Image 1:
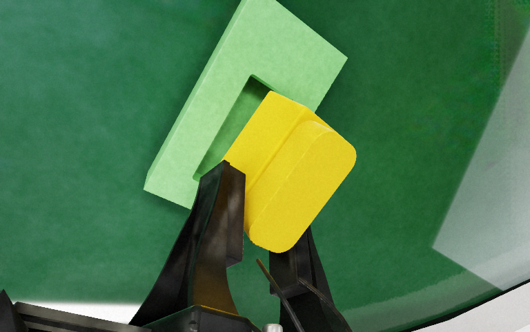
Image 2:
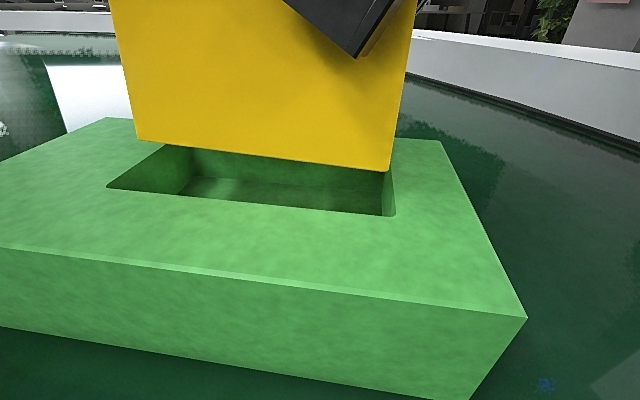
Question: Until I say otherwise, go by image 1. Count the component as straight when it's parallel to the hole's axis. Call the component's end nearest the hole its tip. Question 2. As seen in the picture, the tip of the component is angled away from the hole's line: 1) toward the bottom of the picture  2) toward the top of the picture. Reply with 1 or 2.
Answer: 2

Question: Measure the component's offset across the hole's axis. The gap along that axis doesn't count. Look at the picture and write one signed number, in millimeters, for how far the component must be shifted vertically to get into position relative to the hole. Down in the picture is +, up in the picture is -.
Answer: -4.5 mm

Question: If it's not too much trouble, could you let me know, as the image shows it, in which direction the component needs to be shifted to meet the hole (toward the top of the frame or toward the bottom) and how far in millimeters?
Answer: Toward the top of the frame, 4.5 mm

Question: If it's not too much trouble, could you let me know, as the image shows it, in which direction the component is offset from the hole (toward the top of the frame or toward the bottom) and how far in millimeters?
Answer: Toward the bottom of the frame, 4.5 mm

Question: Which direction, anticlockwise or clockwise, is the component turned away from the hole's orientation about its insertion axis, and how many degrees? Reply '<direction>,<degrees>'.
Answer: clockwise,5

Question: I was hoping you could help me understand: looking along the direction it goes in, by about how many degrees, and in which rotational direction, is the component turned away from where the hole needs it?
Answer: 5° clockwise

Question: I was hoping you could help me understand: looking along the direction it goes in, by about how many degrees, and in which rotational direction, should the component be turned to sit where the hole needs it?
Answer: 5° counterclockwise

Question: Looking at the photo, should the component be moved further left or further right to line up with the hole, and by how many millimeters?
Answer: Further left, 4.8 mm

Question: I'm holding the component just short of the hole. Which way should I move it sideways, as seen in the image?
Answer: Left.

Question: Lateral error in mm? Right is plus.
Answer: 4.8 mm

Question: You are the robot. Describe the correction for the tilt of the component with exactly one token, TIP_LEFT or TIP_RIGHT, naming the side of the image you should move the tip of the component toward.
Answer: TIP_RIGHT

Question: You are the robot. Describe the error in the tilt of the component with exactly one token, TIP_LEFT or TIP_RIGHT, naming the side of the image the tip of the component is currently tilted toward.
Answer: TIP_LEFT

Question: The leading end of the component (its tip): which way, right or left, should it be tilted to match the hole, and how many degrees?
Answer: Right, 7°
